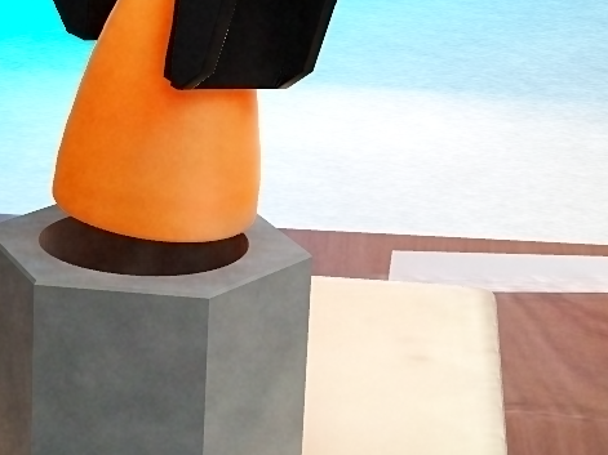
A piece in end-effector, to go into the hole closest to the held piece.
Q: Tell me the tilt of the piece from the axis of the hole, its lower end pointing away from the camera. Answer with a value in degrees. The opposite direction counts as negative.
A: +2.4
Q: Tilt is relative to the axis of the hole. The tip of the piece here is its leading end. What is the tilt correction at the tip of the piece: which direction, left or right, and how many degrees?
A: Right, 5.1°
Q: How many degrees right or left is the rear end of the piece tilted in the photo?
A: 5.1° right.
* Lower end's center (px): [155, 205]
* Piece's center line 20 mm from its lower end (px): [169, 98]
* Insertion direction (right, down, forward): [-0.06, 0.95, 0.30]
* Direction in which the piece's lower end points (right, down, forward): [-0.15, 0.93, 0.33]
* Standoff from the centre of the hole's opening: 6.6 mm
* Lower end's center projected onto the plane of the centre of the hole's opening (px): [154, 241]
